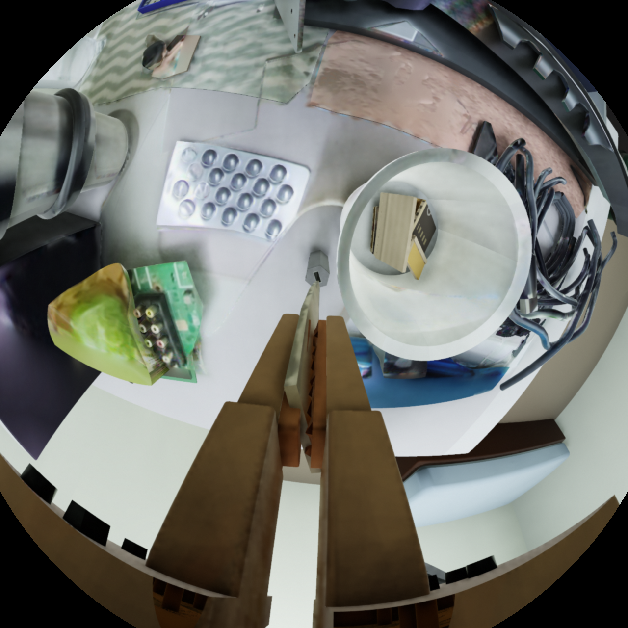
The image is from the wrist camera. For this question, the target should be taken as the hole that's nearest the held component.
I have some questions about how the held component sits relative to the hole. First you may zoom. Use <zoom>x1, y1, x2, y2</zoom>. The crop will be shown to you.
<zoom>260, 230, 360, 330</zoom>
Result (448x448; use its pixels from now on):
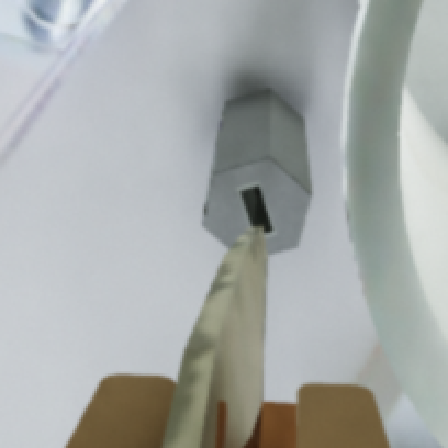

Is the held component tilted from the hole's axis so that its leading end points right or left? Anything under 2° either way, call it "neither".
neither

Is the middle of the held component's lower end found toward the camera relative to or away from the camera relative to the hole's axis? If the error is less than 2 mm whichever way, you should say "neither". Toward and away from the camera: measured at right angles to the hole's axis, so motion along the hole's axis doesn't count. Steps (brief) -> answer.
Leading end at (256, 230), hole at (256, 211)
Gap along the axis ≈ 7.7 mm
Pushed straight in, it lands at (256, 209)
Its miss has a component of 1.7 px toward the camera
Scale that way ≈ 7.18 px/mm
Offset = 1.7 / 7.18 = 0.2 mm
Answer: neither

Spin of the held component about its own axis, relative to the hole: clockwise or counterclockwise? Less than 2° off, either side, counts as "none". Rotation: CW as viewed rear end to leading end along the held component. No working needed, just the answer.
clockwise

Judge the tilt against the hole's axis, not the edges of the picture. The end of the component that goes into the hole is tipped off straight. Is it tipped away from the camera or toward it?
away

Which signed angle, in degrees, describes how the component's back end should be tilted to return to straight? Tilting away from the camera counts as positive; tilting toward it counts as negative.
+9°

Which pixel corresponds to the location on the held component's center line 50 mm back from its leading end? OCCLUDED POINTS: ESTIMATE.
(241, 355)

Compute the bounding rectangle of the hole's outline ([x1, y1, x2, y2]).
[239, 185, 273, 236]
